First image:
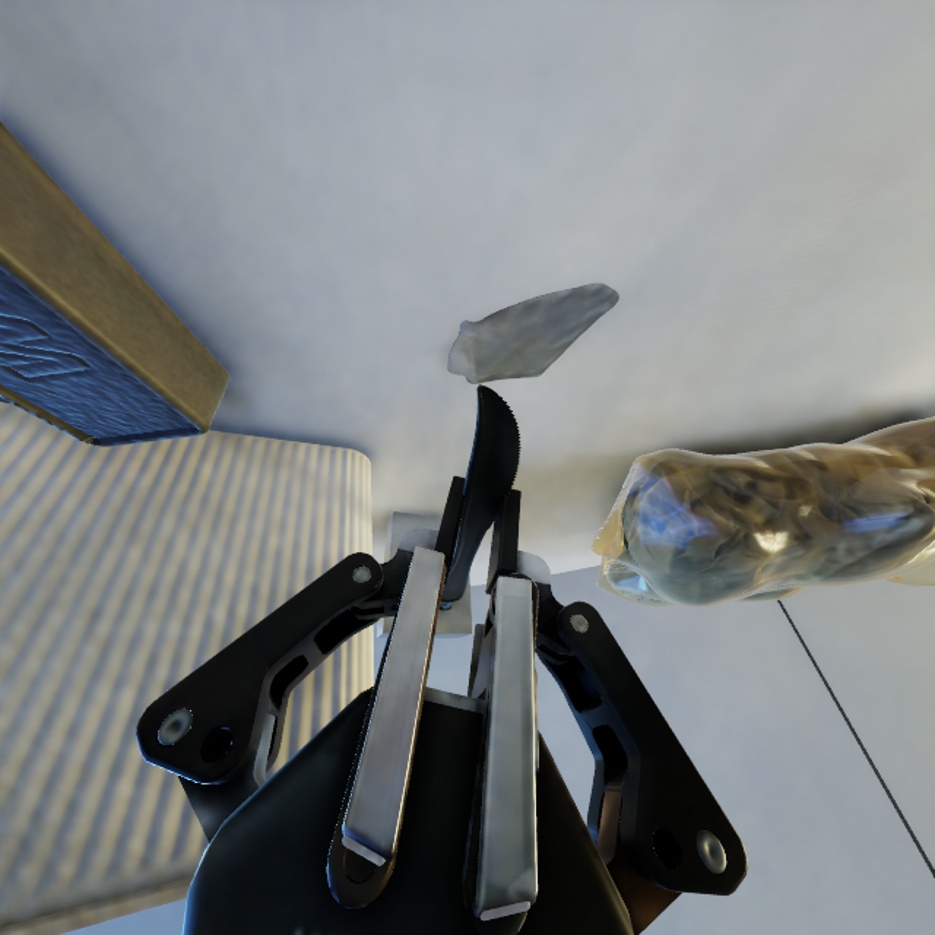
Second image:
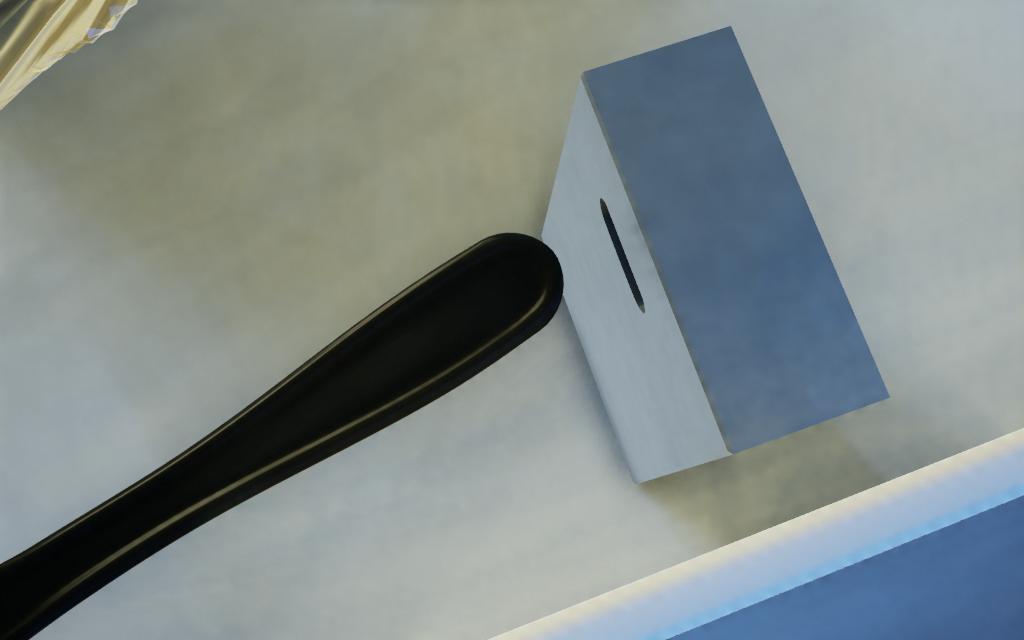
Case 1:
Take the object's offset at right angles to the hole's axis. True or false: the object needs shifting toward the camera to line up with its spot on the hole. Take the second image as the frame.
True

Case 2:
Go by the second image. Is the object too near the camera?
No

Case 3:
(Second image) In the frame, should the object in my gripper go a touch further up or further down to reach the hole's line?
down

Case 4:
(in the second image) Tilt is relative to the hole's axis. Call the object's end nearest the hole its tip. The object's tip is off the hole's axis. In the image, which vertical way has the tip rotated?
Up

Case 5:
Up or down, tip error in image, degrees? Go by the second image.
Up 15°

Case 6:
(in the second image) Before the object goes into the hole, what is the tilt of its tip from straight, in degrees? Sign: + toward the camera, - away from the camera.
+2°

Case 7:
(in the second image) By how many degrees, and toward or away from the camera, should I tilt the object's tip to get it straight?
2 degrees, away from the camera.
